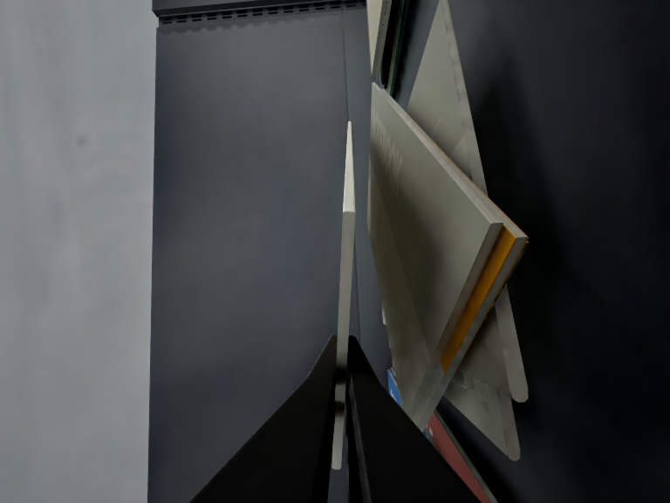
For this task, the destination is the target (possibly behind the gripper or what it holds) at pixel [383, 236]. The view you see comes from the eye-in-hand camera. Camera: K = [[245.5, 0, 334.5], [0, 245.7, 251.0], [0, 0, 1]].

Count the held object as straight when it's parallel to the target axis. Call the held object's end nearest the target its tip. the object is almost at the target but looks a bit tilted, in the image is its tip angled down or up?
its tip is angled down.

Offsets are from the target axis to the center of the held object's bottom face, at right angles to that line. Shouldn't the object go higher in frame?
Yes

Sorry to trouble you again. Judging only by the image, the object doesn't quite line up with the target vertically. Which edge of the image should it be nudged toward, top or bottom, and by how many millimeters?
Top, 7 mm
